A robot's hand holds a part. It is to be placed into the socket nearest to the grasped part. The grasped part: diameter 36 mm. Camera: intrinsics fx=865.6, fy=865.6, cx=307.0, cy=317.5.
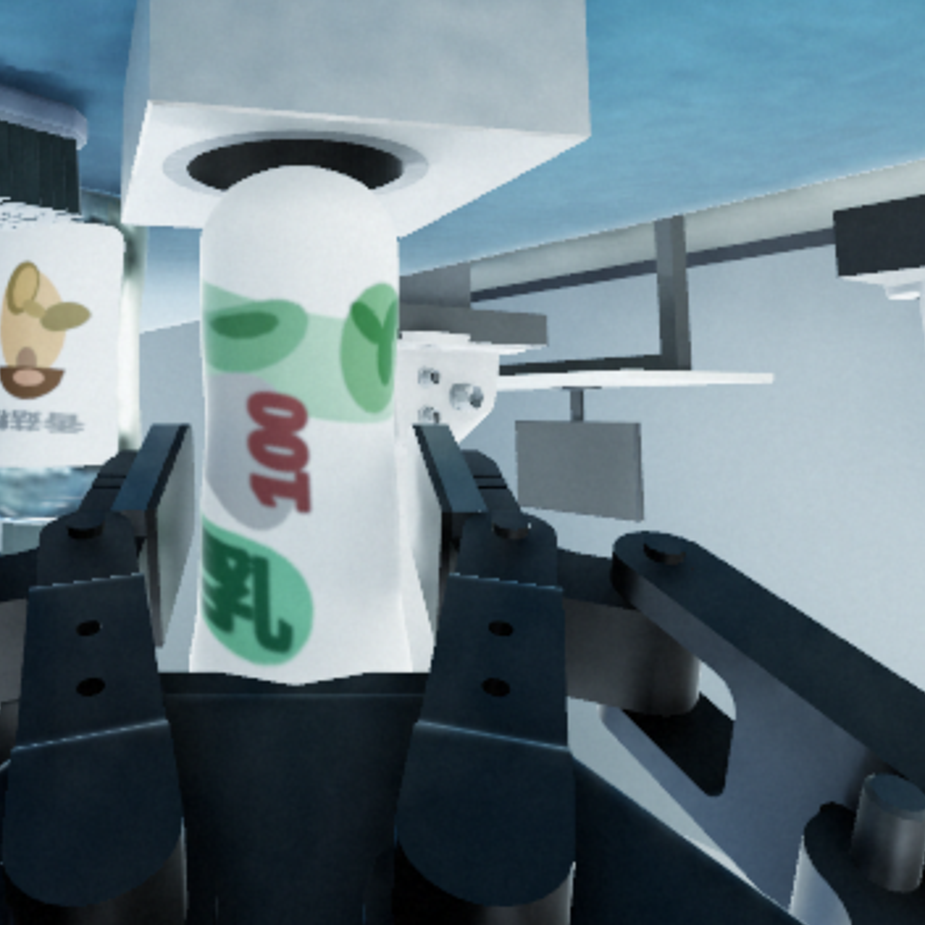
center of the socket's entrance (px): (295, 172)
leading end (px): (298, 185)
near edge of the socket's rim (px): (295, 138)
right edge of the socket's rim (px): (404, 171)
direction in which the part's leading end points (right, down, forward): [-0.01, -0.97, 0.25]
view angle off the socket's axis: 74°
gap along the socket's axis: 2.4 mm
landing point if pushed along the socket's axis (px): (298, 172)
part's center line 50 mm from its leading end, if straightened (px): (300, 454)
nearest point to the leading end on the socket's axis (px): (295, 184)

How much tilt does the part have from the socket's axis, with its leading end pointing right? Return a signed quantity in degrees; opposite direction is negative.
0

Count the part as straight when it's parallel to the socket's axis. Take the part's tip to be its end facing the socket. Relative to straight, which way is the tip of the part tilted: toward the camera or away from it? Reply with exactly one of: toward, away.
away
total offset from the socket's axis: 0.6 mm
